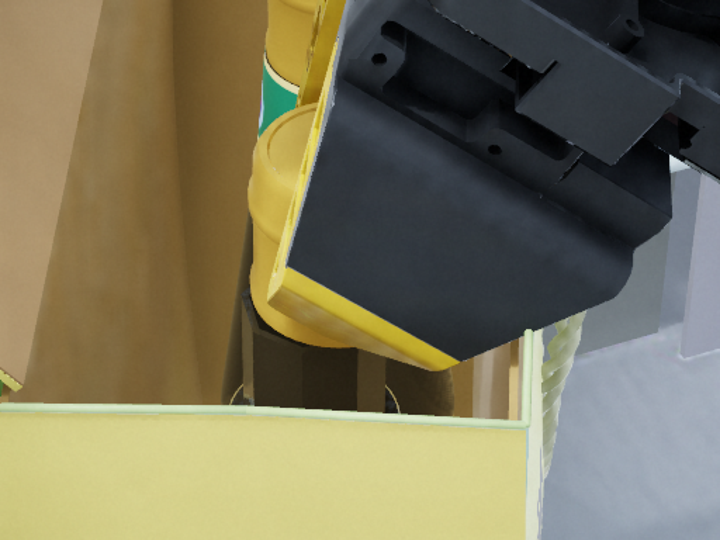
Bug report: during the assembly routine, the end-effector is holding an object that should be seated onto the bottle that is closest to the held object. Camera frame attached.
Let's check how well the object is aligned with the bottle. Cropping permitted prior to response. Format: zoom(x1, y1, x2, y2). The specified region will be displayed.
zoom(220, 120, 560, 460)
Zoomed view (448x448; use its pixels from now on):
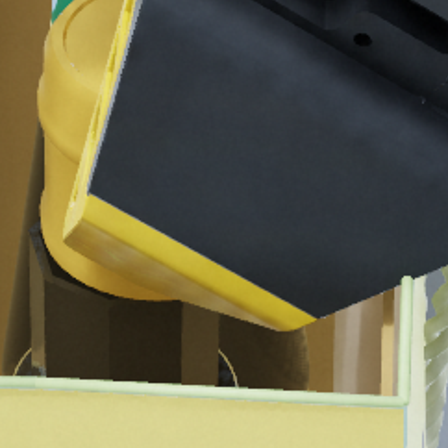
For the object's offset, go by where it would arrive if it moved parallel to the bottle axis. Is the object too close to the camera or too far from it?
Too far
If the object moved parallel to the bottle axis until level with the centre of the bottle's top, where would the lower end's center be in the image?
(157, 234)
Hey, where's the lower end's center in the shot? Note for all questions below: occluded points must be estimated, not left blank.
(157, 223)
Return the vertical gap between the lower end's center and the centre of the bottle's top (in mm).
2.3
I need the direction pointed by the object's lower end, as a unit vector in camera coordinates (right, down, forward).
[-0.01, 0.76, 0.65]
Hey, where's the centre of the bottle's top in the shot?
(125, 240)
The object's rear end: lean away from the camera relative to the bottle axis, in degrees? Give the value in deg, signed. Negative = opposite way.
+1
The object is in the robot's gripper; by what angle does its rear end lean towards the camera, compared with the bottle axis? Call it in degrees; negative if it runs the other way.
-1
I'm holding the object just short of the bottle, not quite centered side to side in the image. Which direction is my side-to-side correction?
Leftward.
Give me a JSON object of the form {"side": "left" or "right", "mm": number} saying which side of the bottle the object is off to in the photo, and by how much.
{"side": "right", "mm": 4.6}
